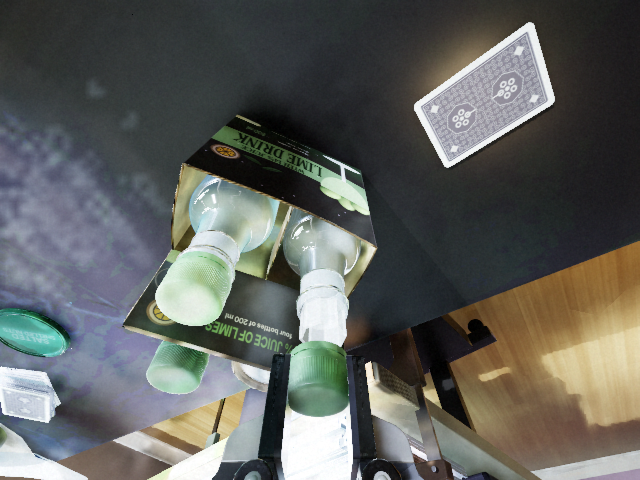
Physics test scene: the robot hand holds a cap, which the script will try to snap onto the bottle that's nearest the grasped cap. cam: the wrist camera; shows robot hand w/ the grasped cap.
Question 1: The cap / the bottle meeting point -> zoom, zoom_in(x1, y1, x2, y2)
zoom_in(270, 280, 400, 410)
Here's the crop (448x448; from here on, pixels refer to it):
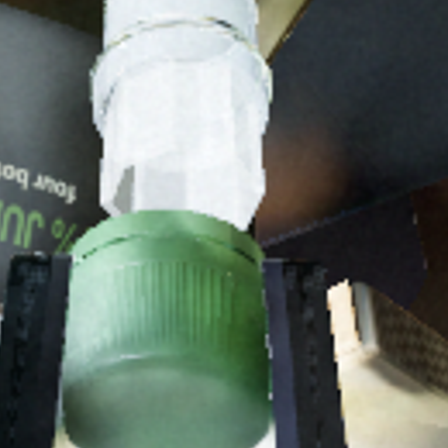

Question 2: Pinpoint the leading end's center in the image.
[166, 271]

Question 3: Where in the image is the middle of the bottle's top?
[181, 197]

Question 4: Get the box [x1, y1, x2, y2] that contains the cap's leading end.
[66, 207, 266, 328]

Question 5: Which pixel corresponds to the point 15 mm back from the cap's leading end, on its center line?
[165, 389]

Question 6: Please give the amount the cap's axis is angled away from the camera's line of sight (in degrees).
56 degrees

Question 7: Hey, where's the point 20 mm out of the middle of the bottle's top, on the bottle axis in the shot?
[182, 347]

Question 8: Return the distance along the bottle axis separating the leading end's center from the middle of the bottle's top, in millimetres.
5.9 mm

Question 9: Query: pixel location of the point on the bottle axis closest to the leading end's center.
[181, 237]

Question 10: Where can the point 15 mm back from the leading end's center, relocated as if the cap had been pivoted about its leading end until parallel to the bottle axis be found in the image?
[165, 389]

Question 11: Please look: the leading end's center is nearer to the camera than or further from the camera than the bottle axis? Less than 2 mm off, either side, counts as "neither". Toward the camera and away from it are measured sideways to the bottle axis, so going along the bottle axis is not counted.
further

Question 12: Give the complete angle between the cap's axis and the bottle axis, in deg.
0 degrees
